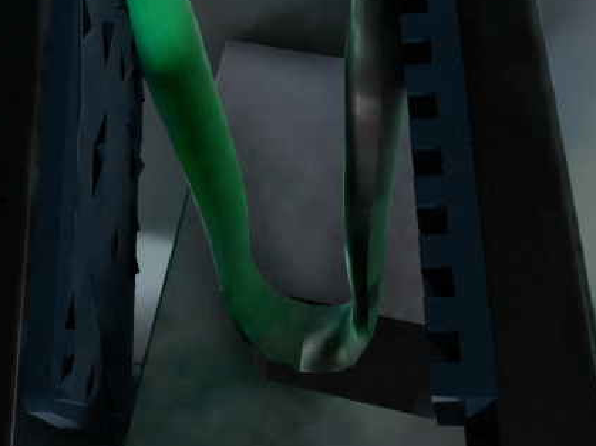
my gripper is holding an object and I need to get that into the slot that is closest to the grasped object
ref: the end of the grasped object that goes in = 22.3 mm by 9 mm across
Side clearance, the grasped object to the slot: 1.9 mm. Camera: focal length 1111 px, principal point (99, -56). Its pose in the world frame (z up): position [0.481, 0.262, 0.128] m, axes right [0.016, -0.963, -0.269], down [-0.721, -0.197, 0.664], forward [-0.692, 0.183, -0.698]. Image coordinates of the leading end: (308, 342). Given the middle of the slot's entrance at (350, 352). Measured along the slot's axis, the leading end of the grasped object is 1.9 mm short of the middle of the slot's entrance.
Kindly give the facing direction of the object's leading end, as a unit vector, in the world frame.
[-0.98, -0.20, -0.04]
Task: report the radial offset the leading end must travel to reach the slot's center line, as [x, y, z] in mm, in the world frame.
[0.4, -5.6, -0.9]
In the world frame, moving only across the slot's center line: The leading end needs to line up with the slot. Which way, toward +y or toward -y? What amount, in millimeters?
-y, 5.6 mm
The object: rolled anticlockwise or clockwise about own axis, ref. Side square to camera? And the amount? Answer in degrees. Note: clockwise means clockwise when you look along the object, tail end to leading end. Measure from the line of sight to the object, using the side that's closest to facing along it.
Clockwise, 17°
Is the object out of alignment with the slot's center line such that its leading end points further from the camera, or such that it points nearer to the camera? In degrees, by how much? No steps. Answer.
Further, 3°
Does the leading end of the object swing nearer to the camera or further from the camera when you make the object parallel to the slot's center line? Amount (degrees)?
Nearer, 3°
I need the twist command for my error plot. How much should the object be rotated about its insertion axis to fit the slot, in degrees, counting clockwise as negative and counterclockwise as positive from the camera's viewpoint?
2°
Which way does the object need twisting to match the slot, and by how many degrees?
Counterclockwise, 2°
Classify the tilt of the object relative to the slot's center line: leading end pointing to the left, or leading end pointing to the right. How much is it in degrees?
Right, 8°
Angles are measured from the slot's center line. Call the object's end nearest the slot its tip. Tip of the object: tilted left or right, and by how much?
Right by 8°
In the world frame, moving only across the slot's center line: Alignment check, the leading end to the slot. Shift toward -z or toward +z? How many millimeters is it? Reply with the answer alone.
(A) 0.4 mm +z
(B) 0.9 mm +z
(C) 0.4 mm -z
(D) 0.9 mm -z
D
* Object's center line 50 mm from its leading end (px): (275, 110)
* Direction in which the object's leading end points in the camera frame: [0.19, 0.72, 0.67]
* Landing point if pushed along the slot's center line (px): (307, 349)
